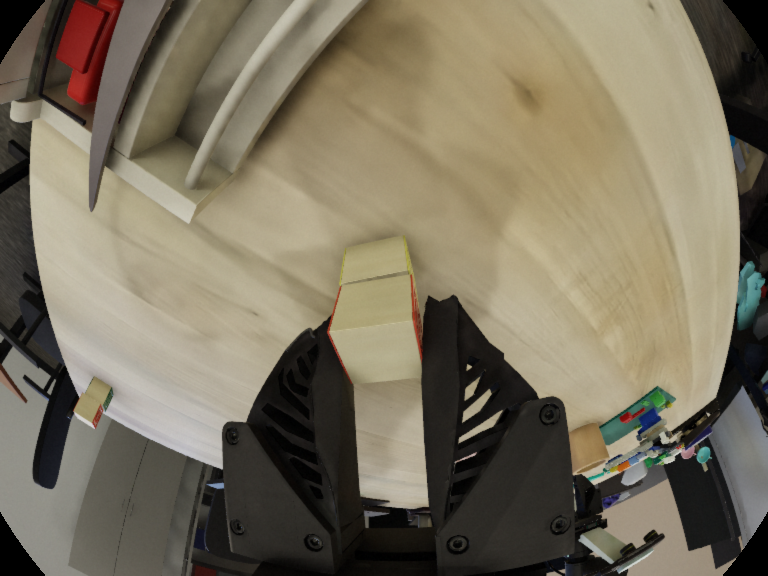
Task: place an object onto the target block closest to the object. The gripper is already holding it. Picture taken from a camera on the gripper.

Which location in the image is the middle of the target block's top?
(381, 302)

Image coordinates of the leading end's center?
(383, 307)

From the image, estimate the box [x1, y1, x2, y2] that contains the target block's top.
[338, 269, 421, 329]

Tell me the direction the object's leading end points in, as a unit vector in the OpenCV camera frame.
[0.04, -0.56, 0.83]

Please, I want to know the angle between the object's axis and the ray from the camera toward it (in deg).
38 deg

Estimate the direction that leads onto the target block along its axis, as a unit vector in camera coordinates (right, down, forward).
[-0.01, -0.64, 0.77]

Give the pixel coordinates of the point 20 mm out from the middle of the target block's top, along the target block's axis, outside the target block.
(382, 336)

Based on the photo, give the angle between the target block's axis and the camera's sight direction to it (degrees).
42 deg

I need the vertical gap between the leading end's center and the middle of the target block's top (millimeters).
3.8 mm

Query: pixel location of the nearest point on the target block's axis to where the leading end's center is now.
(382, 308)

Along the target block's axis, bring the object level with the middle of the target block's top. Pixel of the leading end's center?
(382, 301)

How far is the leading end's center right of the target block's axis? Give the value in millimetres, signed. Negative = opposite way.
0.5

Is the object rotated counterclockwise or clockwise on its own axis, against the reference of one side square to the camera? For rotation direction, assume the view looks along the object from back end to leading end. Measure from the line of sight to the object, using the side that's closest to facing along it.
counterclockwise

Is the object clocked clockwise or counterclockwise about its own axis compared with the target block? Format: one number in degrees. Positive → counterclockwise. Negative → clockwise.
-1

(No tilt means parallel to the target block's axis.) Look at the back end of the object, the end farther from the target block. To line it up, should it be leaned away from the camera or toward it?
Away

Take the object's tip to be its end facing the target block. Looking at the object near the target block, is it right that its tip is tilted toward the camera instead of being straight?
No

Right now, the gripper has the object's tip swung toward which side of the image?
Right

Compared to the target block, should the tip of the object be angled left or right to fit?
Left.

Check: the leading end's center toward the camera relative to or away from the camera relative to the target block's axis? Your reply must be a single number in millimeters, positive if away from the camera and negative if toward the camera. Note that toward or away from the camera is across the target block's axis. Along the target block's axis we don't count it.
-0.4

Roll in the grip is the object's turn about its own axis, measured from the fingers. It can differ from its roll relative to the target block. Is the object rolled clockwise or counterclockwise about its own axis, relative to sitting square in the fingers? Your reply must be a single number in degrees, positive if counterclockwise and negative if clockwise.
0
